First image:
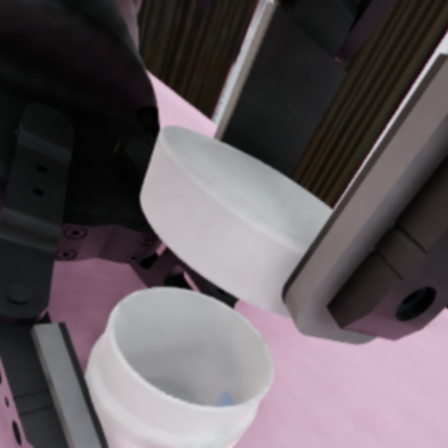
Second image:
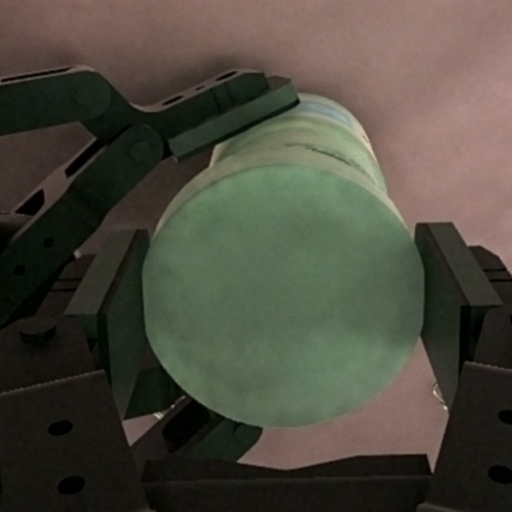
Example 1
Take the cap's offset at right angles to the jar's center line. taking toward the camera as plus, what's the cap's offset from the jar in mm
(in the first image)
-4.9 mm
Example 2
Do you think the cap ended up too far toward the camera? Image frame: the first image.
No
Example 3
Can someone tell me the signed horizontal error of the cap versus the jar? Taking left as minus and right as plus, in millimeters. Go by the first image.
+2.0 mm
